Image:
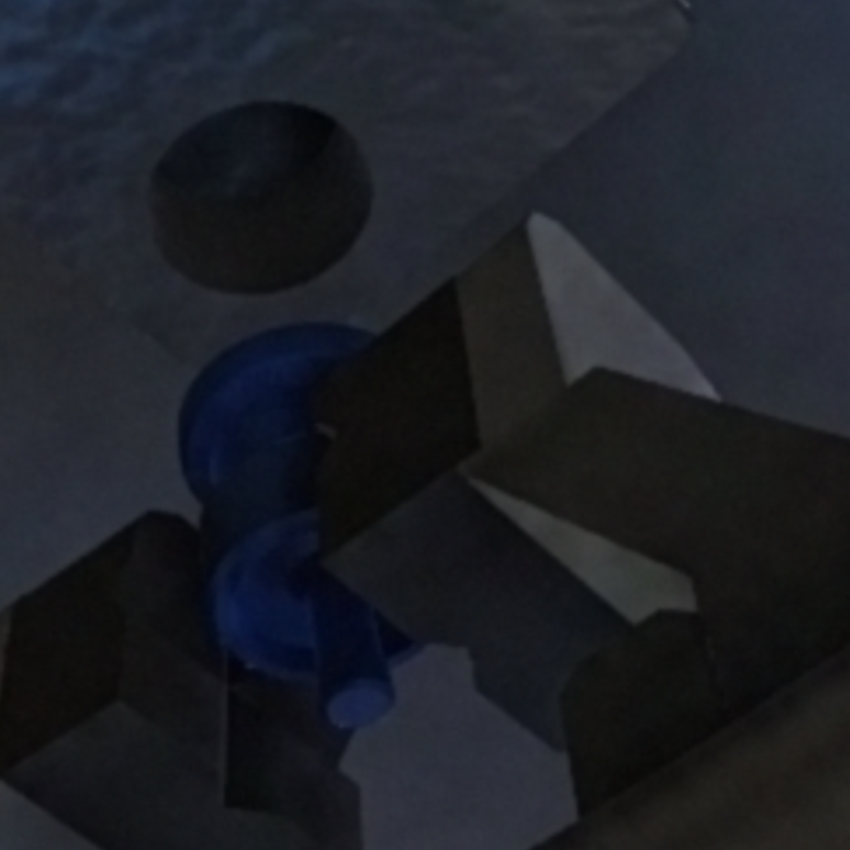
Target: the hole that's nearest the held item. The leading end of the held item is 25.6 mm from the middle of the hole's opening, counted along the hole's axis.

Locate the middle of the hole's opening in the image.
[260, 201]
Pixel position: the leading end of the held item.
[303, 415]
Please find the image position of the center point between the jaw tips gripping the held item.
[331, 496]
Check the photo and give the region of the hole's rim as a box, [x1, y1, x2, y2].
[145, 101, 373, 295]
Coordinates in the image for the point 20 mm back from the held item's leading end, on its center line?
[347, 671]
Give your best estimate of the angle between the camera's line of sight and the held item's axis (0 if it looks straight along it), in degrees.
41 degrees
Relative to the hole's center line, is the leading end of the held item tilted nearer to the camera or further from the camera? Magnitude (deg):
Nearer, 1 degree
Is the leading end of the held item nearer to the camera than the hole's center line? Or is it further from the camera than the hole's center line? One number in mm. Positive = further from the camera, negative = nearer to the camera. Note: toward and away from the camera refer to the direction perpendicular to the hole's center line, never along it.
-1.4
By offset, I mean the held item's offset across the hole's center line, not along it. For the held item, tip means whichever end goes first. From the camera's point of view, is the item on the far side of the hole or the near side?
The near side
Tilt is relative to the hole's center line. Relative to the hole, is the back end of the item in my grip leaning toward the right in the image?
No
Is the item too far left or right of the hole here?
left
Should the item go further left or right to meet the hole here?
right
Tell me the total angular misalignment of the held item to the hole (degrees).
3 degrees
